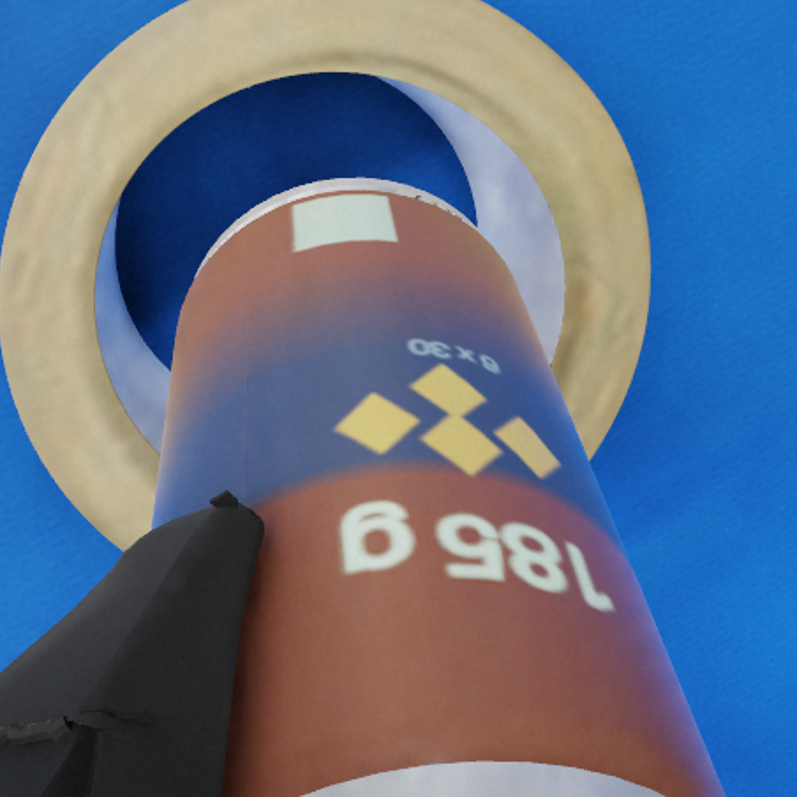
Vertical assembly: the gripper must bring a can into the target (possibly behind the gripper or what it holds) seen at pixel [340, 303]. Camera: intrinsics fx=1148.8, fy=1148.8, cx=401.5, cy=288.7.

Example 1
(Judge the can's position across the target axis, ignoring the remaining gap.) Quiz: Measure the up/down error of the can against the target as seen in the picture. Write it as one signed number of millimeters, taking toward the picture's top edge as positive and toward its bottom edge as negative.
-1.2 mm
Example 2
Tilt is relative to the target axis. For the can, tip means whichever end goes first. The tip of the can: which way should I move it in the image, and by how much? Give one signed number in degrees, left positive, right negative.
5°
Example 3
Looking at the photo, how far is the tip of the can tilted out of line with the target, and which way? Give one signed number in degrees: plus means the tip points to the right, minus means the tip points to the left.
5°
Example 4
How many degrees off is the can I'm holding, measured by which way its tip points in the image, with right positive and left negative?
5°
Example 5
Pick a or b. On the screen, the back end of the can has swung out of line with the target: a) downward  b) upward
a
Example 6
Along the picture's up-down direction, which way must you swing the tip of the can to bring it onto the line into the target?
Downward
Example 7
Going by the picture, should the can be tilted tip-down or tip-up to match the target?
tip-down
